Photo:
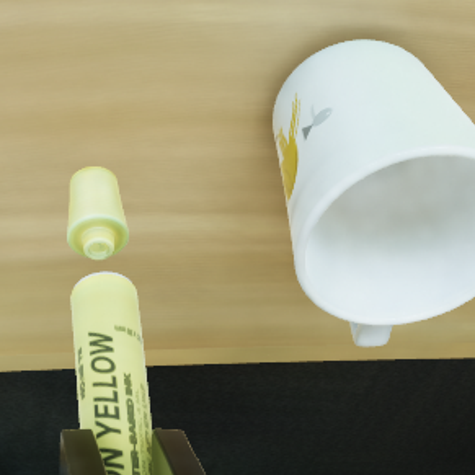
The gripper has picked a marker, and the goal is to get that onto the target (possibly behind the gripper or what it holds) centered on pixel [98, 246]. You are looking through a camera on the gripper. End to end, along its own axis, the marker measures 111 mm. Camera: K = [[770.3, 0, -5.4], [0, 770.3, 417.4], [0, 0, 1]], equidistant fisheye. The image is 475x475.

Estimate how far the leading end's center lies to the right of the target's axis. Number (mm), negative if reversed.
0.4

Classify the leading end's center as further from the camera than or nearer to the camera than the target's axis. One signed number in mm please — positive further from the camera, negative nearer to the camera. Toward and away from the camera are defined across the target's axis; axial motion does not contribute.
-2.5

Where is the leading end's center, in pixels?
[103, 293]

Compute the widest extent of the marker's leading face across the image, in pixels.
66 px

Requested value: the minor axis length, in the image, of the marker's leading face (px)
44 px

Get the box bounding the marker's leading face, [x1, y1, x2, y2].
[70, 270, 136, 314]

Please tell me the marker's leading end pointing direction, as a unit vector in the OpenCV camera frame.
[0.01, -0.84, 0.55]

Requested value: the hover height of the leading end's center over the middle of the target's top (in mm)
20.6 mm

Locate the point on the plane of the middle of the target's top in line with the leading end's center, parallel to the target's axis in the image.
[99, 240]
